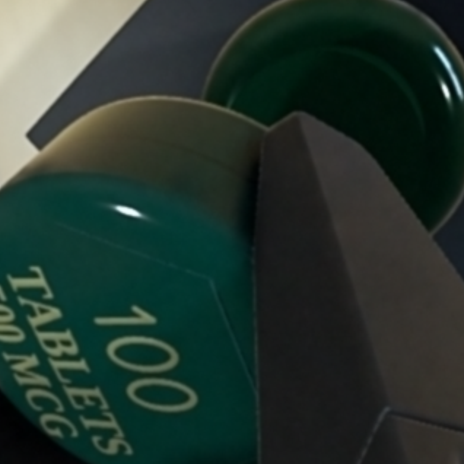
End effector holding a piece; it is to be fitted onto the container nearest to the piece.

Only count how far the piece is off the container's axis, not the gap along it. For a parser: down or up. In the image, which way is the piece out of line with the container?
down
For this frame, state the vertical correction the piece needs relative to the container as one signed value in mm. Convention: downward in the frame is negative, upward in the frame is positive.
+5.3 mm
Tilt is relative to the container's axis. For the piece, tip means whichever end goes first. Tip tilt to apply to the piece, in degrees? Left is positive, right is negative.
+9°
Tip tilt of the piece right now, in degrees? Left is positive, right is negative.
-9°
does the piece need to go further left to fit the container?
no
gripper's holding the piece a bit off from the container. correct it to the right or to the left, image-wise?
to the right
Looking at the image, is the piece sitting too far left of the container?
Yes
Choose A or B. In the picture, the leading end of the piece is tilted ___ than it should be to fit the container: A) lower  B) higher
B
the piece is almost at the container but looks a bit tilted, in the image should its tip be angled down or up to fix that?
its tip should be angled down.
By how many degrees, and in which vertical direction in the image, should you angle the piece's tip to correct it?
21° down
